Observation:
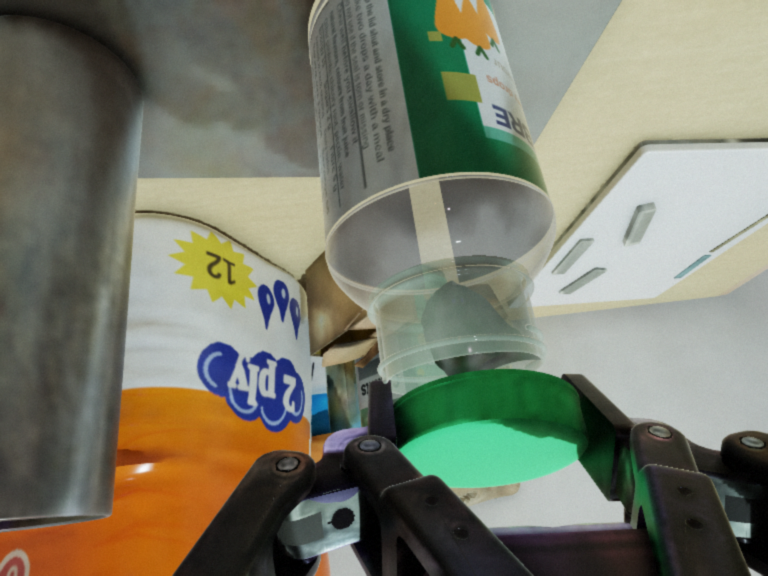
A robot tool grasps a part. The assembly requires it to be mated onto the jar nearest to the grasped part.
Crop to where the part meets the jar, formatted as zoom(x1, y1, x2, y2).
zoom(290, 220, 630, 560)
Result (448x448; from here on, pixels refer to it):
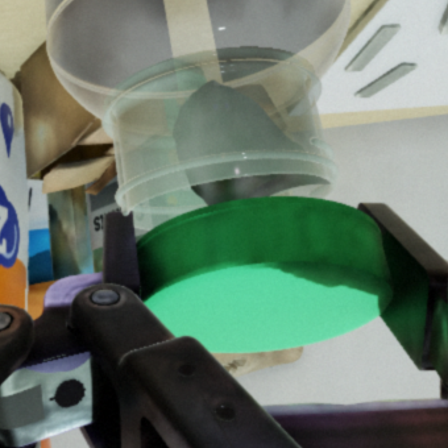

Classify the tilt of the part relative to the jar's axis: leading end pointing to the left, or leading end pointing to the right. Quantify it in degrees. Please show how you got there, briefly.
Leading end at (252, 257)
10 mm back along its center line: (259, 298)
If it were straight, that would be at (260, 301)
The difference has a component of 1.2 px to the left
At about 4.39 px/mm, that's 1.2 / 4.39 = 0.3 mm
Its rear end leans asin(0.3 / 10) = 2° that way, so its leading end points to the right
So: right, 2°

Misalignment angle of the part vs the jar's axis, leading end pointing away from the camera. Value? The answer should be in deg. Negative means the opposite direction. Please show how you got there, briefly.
If it were straight, the part would be seen about 82° from end-on
It's seen about 67° from end-on
Its rear end leans 82 - 67 = 15° nearer to the camera, so its leading end points further from the camera
So: 15

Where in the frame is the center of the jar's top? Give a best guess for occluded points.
(228, 206)

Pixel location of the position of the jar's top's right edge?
(337, 188)

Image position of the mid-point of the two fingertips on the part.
(241, 232)

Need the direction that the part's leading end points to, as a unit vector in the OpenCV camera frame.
[-0.04, -0.78, 0.62]

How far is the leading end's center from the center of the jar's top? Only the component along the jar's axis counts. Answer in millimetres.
12.5 mm

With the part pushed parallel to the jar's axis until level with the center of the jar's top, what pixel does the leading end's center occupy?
(242, 206)

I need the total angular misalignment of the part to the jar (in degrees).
15°
